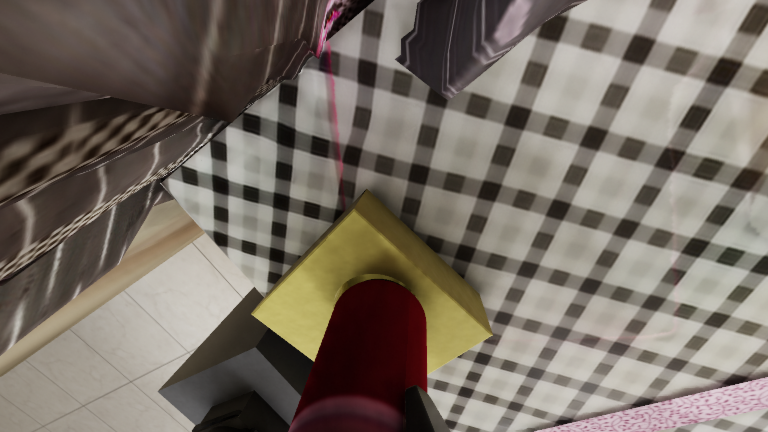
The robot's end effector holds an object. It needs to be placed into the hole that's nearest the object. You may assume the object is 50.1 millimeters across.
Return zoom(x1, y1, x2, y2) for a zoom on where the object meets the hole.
zoom(290, 180, 540, 430)
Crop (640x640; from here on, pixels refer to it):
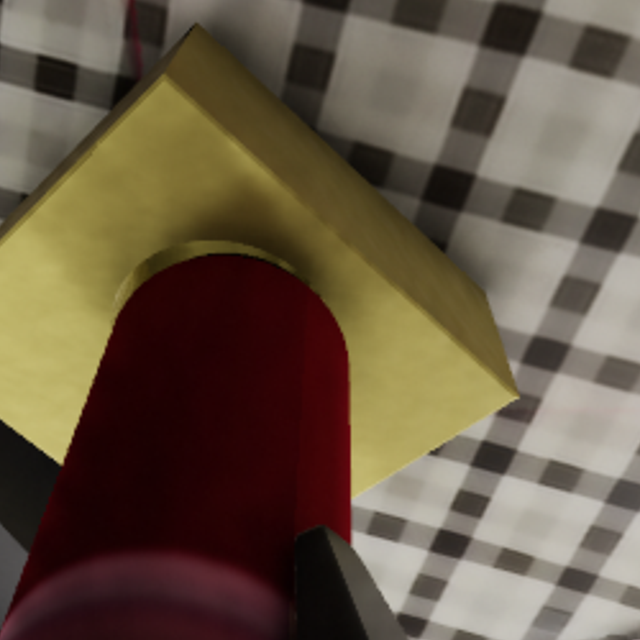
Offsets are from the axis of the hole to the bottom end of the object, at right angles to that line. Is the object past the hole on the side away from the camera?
No
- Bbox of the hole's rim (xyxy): [111, 240, 334, 422]
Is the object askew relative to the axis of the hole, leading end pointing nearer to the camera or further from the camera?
Further
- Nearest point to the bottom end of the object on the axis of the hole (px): [218, 350]
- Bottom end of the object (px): [231, 344]
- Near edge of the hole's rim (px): [239, 243]
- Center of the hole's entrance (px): [221, 336]
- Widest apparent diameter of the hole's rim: 226 px
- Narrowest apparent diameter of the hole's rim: 179 px
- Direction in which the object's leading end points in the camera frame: [0.09, -0.22, 0.97]
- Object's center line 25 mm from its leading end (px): [217, 422]
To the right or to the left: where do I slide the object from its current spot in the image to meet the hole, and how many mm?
To the left, 2.5 mm
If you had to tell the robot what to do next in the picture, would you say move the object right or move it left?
I'd say move it left.
